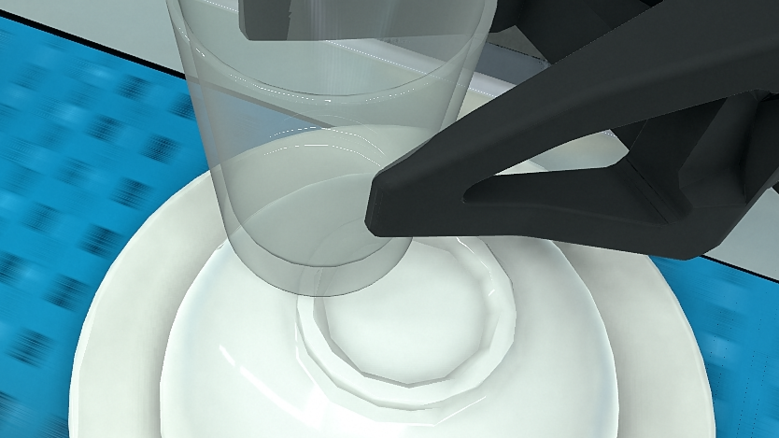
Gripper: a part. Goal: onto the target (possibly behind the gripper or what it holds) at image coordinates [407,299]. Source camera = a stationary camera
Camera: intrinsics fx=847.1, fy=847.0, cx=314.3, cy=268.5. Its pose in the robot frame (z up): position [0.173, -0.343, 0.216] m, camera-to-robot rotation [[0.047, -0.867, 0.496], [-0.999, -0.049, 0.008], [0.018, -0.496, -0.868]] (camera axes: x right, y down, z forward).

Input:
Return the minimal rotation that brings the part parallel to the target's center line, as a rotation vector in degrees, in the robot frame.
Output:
[0, 1, 0]
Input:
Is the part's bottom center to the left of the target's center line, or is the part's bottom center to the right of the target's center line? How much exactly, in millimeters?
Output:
20.5 mm left
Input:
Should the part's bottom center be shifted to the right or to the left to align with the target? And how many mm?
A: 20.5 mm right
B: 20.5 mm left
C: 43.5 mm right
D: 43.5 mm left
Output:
A
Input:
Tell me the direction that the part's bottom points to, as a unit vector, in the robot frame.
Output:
[0.01, 0.00, -1.00]
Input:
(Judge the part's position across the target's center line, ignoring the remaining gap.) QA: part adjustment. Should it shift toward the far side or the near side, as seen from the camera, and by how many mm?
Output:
Near side, 15.3 mm
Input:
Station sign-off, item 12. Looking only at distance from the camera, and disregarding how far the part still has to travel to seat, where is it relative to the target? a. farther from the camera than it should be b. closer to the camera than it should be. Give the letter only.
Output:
a
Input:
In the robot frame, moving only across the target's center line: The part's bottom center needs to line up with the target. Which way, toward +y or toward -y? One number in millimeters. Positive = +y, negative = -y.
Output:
-18.9
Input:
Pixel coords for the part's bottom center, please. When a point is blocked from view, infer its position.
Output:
(319, 218)
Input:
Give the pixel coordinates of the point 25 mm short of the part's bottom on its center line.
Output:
(323, 146)
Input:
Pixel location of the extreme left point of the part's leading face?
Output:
(228, 206)
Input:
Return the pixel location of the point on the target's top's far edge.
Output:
(416, 206)
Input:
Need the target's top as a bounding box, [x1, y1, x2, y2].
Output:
[298, 207, 517, 404]
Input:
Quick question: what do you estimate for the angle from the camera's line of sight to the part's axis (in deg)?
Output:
32
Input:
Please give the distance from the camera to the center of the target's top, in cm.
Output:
17.6 cm
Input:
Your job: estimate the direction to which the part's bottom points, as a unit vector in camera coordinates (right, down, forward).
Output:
[-0.02, 0.48, 0.87]
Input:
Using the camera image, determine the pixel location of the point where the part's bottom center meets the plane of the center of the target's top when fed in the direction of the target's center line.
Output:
(319, 224)
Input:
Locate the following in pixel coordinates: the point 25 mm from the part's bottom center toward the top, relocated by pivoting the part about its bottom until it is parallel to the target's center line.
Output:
(322, 145)
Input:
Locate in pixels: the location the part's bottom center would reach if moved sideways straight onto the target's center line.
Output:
(409, 293)
